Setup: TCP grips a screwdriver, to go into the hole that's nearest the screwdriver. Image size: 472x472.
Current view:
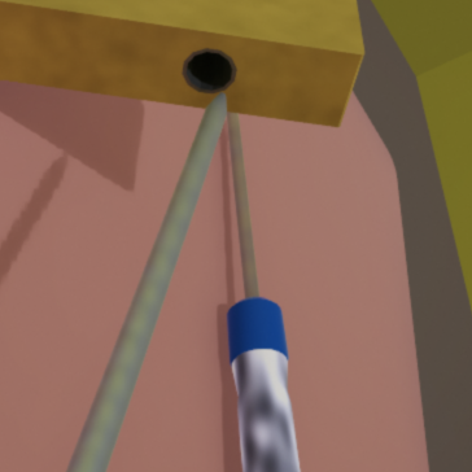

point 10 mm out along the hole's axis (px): x=207, y=102
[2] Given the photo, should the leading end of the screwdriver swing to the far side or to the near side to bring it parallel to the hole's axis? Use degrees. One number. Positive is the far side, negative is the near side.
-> -11
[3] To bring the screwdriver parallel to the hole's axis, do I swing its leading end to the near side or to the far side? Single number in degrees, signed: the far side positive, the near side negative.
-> -11
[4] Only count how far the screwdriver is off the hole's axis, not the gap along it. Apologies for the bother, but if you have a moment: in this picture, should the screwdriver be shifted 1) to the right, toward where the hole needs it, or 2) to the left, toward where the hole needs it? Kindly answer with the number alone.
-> 2
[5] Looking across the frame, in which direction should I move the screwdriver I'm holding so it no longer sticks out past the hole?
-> To the left.
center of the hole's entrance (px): x=209, y=71
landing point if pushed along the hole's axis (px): x=222, y=84
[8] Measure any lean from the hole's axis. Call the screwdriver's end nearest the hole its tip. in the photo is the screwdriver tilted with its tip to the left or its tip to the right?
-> right
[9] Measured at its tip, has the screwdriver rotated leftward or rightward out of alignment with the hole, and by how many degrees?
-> Rightward, 8°
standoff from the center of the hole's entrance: 3.9 mm
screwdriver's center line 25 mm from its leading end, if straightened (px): x=218, y=182
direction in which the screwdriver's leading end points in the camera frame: [0.17, -0.57, 0.81]
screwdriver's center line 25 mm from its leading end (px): x=199, y=158
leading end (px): x=221, y=96
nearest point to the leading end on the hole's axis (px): x=208, y=83
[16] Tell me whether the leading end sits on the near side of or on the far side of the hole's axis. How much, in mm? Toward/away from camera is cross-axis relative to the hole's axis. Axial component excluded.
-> 2.9 mm to the far side
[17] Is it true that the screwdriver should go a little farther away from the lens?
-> No
